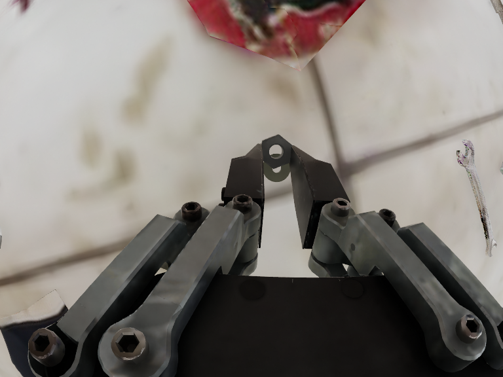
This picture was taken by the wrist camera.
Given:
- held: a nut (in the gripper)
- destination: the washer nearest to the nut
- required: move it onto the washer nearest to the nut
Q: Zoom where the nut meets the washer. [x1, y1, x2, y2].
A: [230, 100, 350, 220]
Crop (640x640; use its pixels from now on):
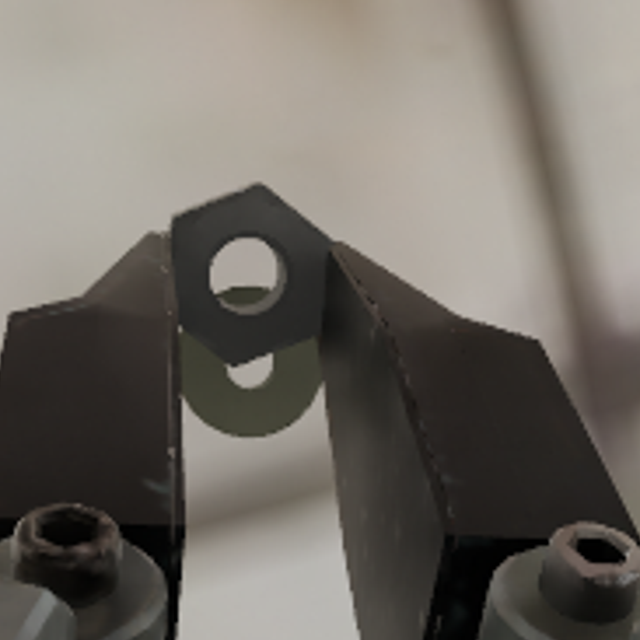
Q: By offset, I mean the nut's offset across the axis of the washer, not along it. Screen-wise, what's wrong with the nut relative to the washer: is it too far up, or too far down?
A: It's too far up on the screen.
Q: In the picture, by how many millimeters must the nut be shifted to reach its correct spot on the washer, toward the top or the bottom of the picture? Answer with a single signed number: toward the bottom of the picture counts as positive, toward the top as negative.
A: +9.5 mm
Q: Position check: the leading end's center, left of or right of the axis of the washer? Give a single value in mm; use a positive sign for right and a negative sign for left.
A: -3.3
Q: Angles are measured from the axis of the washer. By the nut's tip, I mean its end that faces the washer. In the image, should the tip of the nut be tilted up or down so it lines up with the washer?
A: down
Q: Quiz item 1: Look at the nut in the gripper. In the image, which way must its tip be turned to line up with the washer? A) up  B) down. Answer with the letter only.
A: B
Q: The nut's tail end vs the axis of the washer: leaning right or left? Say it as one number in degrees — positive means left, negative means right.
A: 8
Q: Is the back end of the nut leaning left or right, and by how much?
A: Left, 8°
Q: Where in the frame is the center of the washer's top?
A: (252, 362)
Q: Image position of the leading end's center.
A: (241, 269)
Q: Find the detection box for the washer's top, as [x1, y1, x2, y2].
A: [176, 286, 324, 438]
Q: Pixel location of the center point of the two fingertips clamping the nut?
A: (241, 260)
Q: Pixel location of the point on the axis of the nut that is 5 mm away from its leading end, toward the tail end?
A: (245, 274)
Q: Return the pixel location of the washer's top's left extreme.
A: (176, 362)
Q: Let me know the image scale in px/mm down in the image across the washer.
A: 9.6
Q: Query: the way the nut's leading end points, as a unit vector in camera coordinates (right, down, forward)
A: [0.01, -0.22, 0.97]
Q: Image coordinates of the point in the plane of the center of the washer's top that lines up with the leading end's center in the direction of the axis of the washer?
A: (221, 271)
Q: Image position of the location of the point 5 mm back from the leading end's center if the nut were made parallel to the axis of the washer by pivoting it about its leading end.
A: (252, 269)
